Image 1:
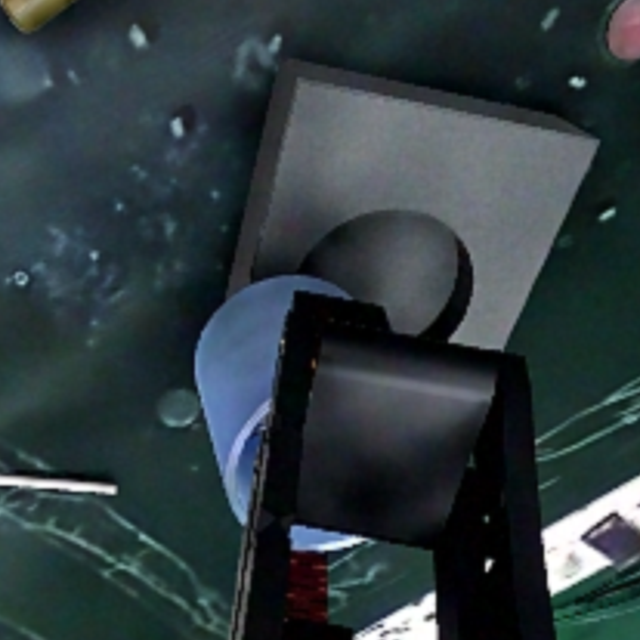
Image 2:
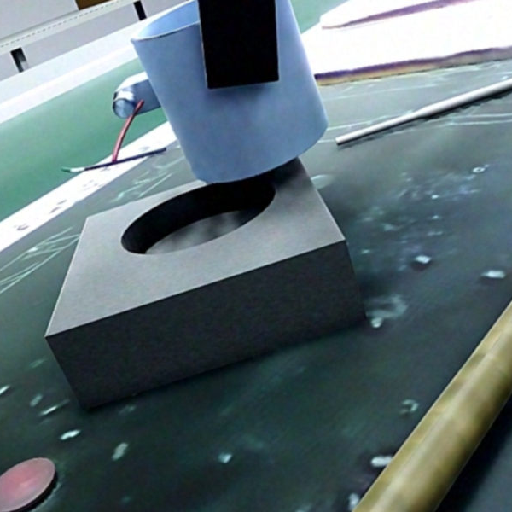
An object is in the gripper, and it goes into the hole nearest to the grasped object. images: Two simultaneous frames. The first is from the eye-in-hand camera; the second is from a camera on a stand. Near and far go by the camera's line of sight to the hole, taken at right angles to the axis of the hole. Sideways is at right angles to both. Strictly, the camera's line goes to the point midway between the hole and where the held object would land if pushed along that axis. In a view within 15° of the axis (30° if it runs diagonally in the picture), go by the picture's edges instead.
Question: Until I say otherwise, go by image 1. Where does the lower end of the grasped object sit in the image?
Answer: (283, 358)
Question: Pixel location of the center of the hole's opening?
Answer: (381, 299)
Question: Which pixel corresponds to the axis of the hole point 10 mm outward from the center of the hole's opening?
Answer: (390, 314)
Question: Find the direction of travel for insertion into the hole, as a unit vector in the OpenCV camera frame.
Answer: [-0.12, -0.55, 0.83]
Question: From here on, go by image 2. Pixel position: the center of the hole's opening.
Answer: (197, 213)
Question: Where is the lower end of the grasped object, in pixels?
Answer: (259, 145)
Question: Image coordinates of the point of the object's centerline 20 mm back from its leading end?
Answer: (240, 98)
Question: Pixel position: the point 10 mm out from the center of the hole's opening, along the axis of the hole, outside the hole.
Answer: (188, 189)
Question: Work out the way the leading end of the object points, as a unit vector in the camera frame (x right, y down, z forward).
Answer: [0.36, 0.80, 0.49]
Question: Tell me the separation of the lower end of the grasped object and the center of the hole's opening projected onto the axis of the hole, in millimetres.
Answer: 11.7 mm
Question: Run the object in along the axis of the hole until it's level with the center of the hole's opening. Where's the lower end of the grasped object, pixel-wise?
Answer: (268, 173)
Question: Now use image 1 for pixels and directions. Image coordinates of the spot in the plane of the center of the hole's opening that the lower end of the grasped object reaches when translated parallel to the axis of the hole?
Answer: (277, 339)
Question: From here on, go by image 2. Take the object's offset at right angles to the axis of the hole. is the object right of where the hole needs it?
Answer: yes
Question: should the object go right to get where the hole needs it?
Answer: no
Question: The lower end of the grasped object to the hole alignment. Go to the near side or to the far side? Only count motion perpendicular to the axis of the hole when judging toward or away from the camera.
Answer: near side
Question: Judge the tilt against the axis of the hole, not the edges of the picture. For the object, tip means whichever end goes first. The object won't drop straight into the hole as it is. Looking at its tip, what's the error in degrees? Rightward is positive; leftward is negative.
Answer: +4°
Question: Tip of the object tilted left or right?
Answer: Right
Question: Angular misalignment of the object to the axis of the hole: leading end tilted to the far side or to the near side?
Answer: far side
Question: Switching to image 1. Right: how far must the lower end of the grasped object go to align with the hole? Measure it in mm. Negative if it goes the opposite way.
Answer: 35.5
